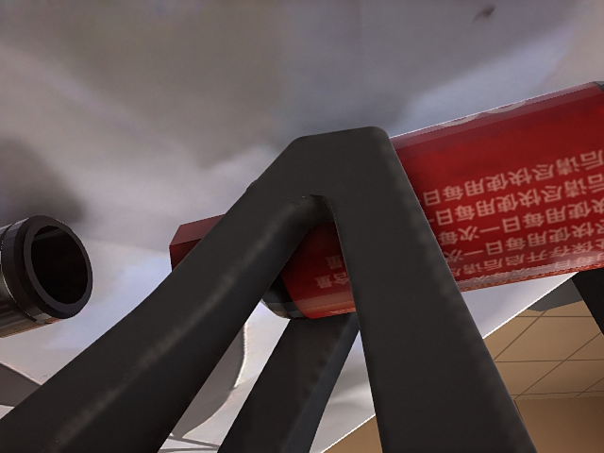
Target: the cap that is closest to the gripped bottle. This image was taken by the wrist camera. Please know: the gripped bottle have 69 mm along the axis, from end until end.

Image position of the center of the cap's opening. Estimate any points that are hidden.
[61, 264]
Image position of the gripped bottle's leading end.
[193, 266]
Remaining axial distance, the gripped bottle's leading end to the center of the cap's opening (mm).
24.3 mm
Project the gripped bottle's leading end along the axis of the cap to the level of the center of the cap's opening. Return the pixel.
[74, 303]
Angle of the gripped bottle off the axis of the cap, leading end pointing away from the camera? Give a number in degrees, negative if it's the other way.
8
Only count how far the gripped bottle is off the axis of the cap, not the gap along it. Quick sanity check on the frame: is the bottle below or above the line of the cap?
Below
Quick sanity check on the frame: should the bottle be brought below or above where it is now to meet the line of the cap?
Above
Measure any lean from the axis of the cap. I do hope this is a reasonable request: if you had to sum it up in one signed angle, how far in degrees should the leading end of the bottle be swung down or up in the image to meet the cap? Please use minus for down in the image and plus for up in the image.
-4°
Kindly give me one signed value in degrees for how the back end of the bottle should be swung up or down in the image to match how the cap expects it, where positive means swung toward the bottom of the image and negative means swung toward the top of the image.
-4°
